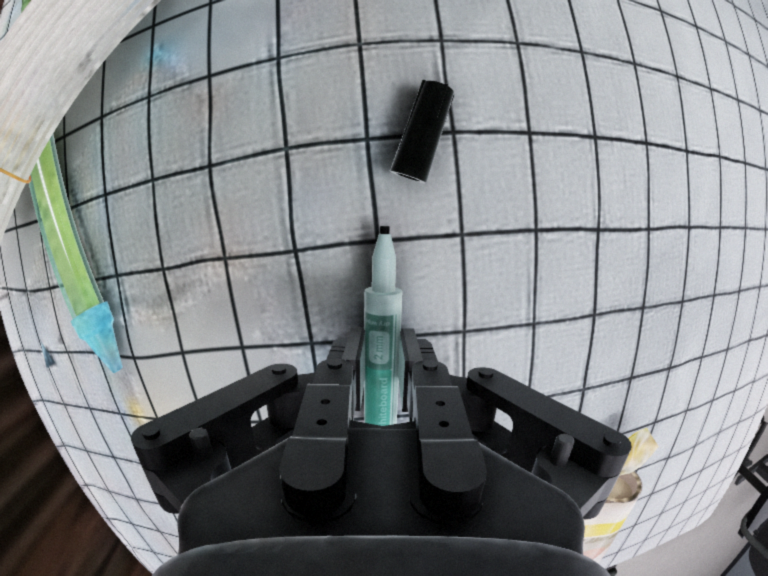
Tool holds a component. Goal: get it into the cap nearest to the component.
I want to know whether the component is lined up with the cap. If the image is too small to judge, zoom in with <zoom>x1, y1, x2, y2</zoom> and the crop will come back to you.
<zoom>290, 160, 450, 320</zoom>
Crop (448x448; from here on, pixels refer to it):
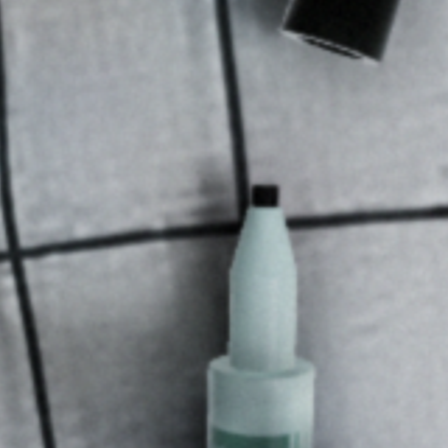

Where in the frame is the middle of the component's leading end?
(265, 185)

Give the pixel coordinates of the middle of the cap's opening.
(330, 48)

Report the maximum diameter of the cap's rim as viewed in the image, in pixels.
70 px

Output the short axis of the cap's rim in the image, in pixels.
6 px

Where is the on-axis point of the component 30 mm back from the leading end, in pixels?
(261, 382)

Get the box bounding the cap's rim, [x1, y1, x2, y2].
[297, 37, 364, 59]

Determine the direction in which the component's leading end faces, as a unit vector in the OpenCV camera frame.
[0.02, -0.97, -0.23]

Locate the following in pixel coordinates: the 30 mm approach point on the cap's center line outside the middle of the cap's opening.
(266, 240)

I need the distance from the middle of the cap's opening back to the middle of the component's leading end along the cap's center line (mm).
22.3 mm

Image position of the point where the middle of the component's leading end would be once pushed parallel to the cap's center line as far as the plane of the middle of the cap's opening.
(313, 42)

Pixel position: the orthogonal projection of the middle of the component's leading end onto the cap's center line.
(282, 191)

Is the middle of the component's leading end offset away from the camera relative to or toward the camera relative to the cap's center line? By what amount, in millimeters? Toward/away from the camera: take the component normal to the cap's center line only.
Can't tell exactly from this view: somewhere between 6.0 mm toward and 14.0 mm away. A closer look or another angle would help.

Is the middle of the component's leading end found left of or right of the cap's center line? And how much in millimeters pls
left, 2.7 mm

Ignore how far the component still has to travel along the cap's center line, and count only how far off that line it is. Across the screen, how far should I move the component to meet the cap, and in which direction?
2.7 mm to the right

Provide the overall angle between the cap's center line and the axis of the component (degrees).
16.9 degrees
